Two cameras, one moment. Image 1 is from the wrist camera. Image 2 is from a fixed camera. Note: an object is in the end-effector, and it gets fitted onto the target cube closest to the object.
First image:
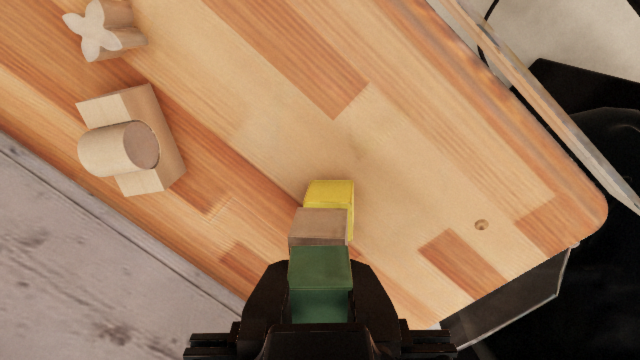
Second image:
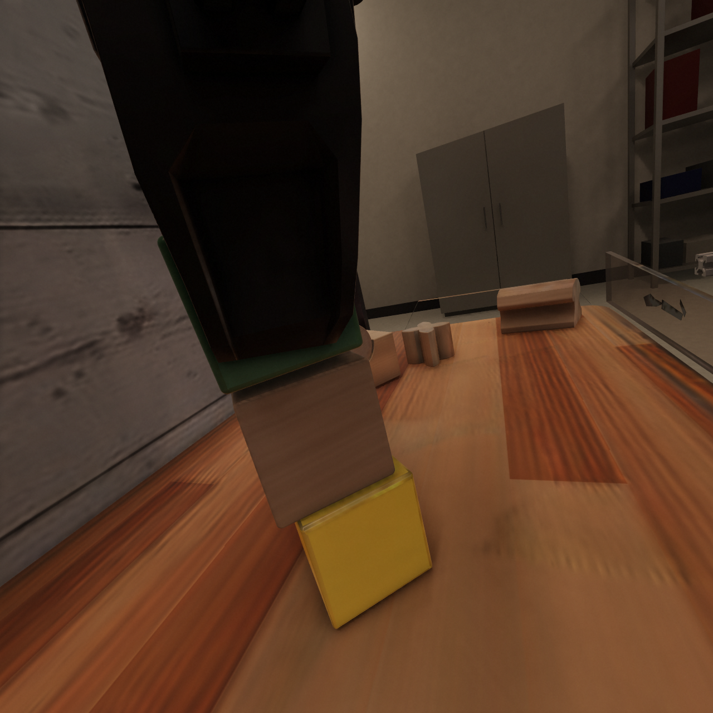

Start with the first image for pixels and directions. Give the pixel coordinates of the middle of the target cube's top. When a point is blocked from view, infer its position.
(316, 260)
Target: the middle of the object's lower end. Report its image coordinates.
(319, 266)
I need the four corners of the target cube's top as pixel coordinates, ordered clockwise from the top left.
(286, 236), (345, 239), (345, 282), (291, 279)
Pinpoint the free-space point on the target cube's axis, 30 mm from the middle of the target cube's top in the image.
(308, 304)
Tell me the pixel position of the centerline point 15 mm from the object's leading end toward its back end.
(319, 288)
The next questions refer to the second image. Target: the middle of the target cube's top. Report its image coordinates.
(289, 364)
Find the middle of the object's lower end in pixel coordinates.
(284, 350)
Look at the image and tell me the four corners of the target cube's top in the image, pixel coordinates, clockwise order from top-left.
(226, 370), (326, 338), (369, 356), (231, 405)
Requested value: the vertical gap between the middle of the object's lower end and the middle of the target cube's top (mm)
4.0
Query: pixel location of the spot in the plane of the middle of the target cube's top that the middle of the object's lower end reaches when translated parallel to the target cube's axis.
(289, 366)
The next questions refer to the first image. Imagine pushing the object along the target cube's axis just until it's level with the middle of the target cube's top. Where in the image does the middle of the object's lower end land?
(320, 261)
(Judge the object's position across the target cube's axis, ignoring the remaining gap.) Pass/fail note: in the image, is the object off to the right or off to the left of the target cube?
Off to the right
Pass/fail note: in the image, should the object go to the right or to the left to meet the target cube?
To the left
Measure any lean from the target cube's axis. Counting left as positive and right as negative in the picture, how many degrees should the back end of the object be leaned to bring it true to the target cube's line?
7°
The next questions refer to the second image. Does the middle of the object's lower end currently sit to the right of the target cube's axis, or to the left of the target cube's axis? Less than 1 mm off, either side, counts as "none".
none
